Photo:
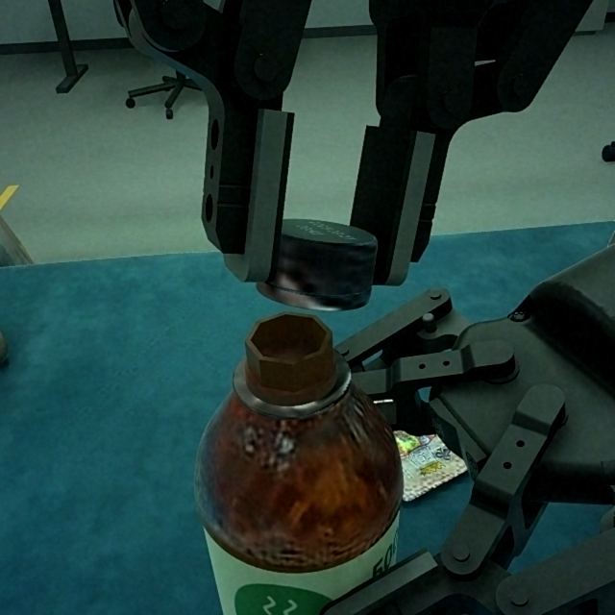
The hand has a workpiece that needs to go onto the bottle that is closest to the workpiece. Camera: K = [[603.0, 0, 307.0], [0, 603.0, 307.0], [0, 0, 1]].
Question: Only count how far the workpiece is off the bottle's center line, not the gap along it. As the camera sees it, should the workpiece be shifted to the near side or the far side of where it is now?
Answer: the far side
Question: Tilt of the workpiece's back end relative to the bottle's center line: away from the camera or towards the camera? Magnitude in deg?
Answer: 15.9° away
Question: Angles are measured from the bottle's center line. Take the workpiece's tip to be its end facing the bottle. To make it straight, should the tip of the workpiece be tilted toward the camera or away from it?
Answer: The tip should be tilted 15.9° away from the camera.
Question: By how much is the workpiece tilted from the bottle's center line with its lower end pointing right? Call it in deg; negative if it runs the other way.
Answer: -9.1
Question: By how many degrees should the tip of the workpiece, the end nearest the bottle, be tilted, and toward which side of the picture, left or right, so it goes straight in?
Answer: 9.1° to the right
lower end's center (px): (312, 291)
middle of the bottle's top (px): (288, 335)
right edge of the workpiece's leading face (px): (369, 297)
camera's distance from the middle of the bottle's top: 16.0 cm
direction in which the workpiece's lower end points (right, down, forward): [-0.12, 0.94, 0.32]
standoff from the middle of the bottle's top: 14.9 mm
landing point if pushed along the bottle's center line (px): (314, 339)
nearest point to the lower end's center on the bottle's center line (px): (285, 288)
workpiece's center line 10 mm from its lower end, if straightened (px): (311, 256)
